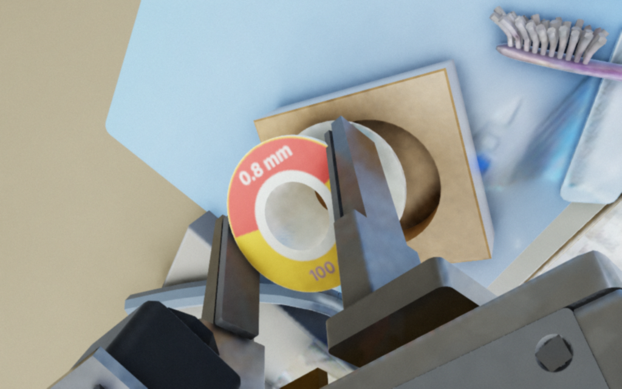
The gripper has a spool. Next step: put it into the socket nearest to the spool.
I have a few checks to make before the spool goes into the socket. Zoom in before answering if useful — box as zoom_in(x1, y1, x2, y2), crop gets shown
zoom_in(180, 50, 470, 340)
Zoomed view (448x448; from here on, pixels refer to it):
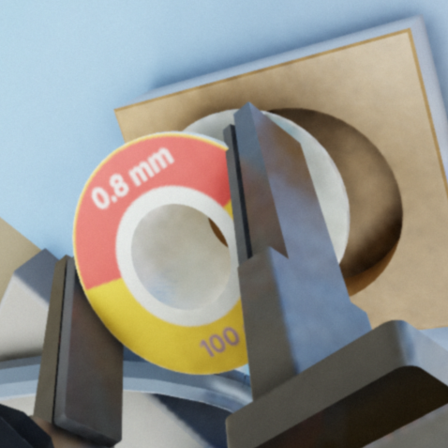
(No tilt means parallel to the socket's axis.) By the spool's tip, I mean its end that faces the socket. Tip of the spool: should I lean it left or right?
Left.
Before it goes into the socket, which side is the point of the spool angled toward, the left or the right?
It's angled toward the right.
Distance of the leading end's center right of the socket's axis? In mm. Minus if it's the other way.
-10.5
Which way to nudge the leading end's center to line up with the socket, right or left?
Right
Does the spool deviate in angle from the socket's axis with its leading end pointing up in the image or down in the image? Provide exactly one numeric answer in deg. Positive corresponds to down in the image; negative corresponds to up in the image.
6
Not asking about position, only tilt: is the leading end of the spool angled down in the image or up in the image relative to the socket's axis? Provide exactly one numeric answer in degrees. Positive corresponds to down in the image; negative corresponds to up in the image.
6
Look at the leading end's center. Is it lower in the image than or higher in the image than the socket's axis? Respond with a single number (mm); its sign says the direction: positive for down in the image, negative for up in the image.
-0.2
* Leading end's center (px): (247, 213)
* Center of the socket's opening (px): (296, 210)
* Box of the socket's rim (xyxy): [198, 108, 402, 304]
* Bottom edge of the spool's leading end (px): (241, 309)
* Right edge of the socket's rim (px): (402, 224)
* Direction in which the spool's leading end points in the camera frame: [0.40, -0.24, 0.88]
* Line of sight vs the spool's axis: 25°
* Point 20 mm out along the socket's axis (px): (273, 241)
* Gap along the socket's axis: 6.2 mm
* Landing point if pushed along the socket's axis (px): (254, 204)
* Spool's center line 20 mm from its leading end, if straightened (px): (219, 244)
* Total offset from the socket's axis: 10.5 mm
